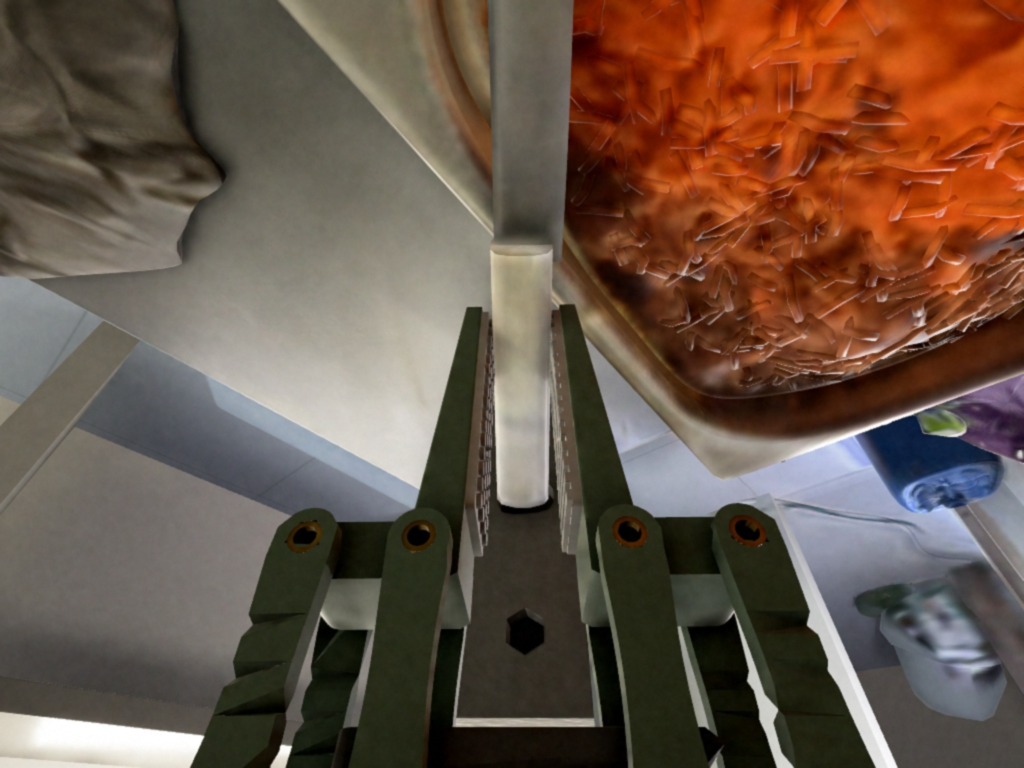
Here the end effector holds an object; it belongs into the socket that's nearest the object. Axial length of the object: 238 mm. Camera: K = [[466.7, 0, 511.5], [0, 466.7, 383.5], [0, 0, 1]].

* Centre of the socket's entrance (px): [525, 497]
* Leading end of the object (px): [522, 500]
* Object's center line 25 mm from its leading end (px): [522, 465]
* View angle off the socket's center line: 31 deg
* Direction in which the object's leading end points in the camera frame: [0.02, 0.74, 0.67]
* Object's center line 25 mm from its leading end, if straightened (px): [515, 468]
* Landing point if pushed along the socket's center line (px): [525, 512]
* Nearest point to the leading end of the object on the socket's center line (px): [522, 484]

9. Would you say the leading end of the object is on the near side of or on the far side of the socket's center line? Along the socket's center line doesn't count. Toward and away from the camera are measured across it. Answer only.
Near side

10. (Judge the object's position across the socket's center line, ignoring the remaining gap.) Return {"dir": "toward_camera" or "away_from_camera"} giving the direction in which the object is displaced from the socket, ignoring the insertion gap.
{"dir": "toward_camera"}

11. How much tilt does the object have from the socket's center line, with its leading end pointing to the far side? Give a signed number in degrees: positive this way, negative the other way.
-2

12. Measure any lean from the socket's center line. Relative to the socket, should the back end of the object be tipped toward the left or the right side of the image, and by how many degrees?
Toward the left side, 7 degrees

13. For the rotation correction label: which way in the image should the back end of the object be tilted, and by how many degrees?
Left, 7°
